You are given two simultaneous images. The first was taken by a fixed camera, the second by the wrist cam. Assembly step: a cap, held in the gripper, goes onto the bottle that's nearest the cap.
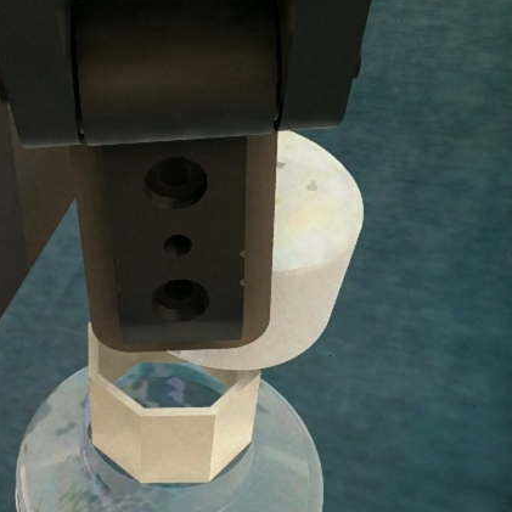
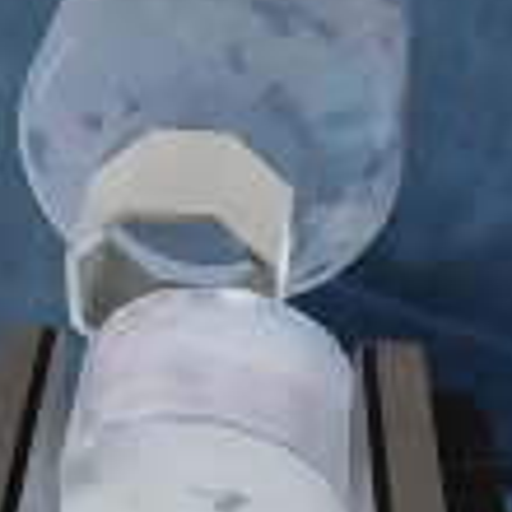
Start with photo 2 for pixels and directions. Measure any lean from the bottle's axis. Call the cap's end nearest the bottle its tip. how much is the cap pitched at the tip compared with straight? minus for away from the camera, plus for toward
+6°
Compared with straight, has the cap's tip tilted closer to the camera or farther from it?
Closer to the camera.
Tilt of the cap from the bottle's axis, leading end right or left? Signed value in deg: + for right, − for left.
-1
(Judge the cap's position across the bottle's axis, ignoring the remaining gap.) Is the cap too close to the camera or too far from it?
Too far
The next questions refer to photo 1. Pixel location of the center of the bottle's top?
(171, 347)
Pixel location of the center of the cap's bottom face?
(220, 291)
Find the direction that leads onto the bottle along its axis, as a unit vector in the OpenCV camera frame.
[0.07, 0.73, 0.68]
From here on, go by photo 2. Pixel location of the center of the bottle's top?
(169, 298)
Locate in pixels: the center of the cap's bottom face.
(221, 379)
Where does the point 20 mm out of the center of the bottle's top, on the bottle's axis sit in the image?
(143, 409)
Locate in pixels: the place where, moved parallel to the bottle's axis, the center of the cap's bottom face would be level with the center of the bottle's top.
(225, 352)
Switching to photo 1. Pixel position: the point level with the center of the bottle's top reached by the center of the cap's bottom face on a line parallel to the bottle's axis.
(218, 313)
